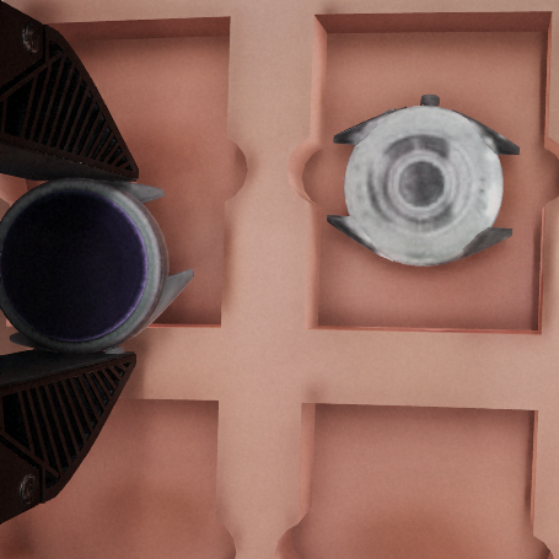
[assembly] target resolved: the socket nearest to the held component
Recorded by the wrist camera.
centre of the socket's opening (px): (117, 174)
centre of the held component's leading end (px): (91, 266)
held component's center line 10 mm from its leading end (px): (72, 265)
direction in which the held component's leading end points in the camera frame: [0.05, -0.02, 1.00]
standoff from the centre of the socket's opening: 11.9 mm
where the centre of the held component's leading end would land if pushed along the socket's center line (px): (114, 266)
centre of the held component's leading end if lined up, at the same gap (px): (94, 168)
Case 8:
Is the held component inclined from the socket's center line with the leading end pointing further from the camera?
yes
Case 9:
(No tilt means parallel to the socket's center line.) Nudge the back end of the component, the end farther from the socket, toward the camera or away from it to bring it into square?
Away from it
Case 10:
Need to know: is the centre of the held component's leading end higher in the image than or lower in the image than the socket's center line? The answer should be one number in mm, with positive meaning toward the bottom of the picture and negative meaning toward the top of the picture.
23.9
